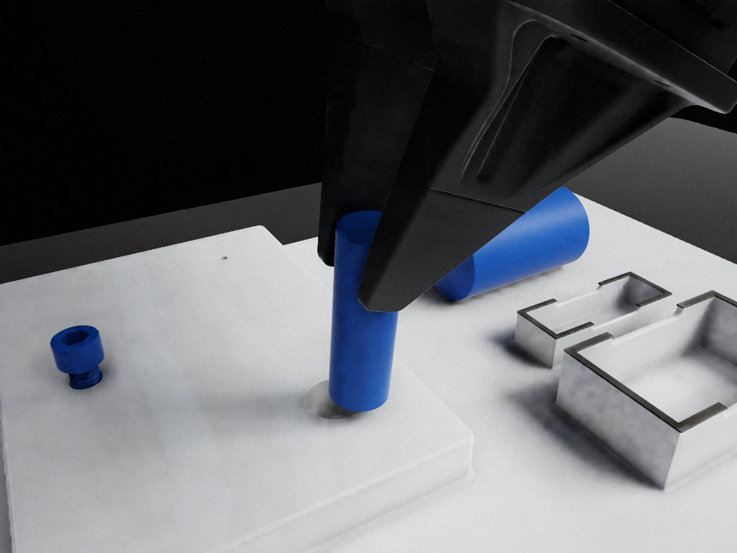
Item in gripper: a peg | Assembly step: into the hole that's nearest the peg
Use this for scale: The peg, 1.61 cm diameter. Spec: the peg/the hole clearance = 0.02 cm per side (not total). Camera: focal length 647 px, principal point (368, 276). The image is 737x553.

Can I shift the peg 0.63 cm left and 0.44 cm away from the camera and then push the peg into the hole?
Not yet. Swing the peg's tail end 4° left and 4° away from the camera, pivoting on its leading end. Then make that move, and push it straight in.
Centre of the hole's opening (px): (335, 397)
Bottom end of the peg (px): (358, 391)
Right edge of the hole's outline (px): (366, 396)
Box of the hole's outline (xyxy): [304, 378, 366, 418]
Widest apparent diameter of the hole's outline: 61 px
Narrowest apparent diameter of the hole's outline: 40 px
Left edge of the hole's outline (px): (304, 398)
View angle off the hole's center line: 50°
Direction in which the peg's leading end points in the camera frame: [-0.07, 0.84, 0.54]
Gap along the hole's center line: 0.54 cm
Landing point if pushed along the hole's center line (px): (359, 407)
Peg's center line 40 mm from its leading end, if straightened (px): (355, 257)
